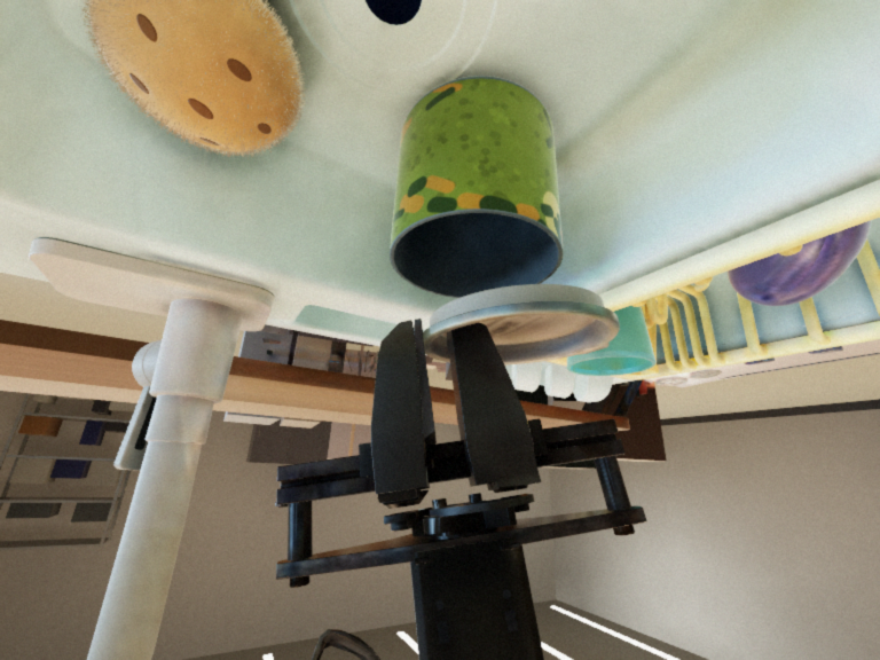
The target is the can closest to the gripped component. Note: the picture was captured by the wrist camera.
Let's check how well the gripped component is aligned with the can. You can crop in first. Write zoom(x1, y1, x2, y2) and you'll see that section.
zoom(360, 70, 790, 500)
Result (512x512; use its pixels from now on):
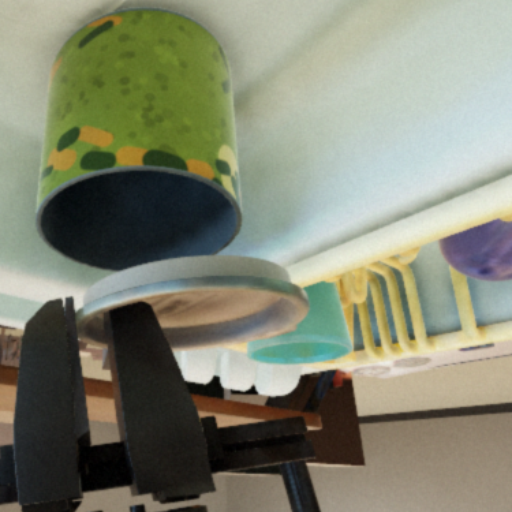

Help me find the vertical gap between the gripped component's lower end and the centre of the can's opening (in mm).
23 mm

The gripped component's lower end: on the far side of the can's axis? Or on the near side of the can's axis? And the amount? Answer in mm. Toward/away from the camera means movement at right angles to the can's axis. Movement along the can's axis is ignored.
Near side, 1 mm

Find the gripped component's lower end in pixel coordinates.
[184, 296]

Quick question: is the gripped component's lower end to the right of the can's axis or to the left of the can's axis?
Right

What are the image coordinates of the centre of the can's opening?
[136, 231]

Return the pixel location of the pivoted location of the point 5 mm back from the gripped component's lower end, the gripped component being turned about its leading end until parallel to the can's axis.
[184, 312]

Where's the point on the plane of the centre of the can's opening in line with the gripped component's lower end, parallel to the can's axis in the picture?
[182, 227]

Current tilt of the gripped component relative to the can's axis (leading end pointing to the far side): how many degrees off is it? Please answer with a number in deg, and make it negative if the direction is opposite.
-3.1

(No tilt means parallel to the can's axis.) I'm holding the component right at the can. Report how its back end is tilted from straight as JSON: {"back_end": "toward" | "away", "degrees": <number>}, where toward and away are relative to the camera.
{"back_end": "away", "degrees": 3.1}

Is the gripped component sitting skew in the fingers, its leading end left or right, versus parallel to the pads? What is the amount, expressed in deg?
Right, 5.1°

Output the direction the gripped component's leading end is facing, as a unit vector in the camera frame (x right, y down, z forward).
[-0.05, -0.95, 0.30]

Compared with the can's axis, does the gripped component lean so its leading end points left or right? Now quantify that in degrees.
Left, 4.6°

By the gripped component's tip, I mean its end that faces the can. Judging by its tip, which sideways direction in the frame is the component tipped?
Left
